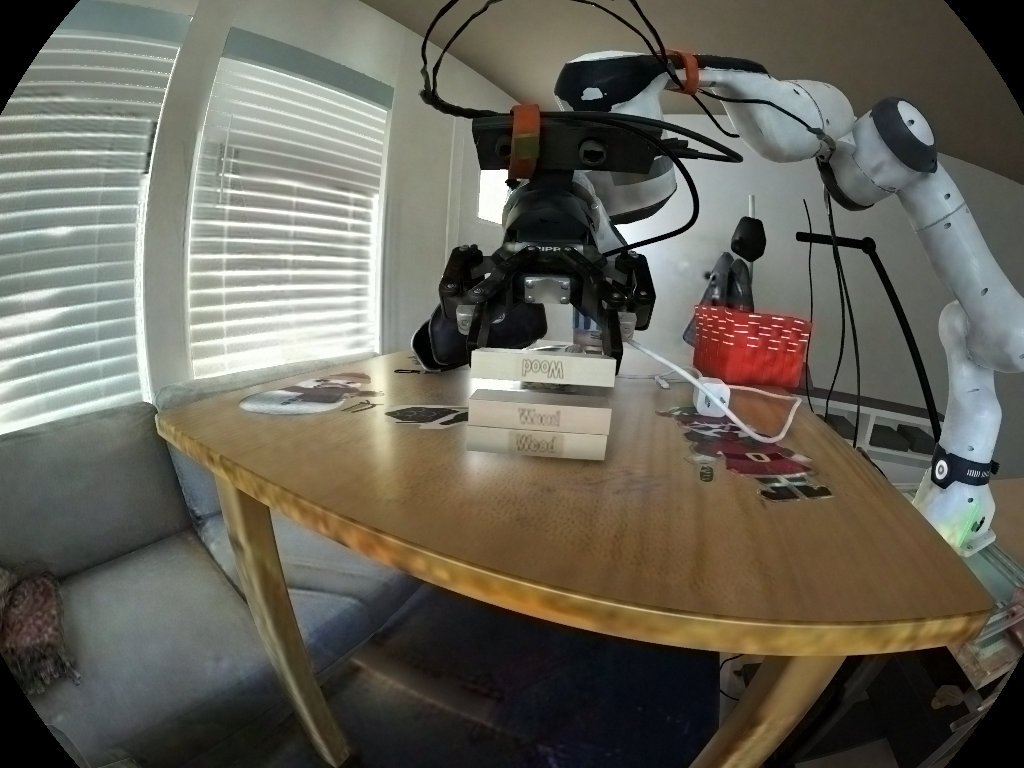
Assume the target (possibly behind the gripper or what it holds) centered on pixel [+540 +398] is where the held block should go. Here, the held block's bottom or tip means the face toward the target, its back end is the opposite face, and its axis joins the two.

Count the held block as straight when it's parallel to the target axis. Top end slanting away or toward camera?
away
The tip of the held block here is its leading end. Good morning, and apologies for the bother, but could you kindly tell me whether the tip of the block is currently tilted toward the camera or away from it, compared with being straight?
Toward
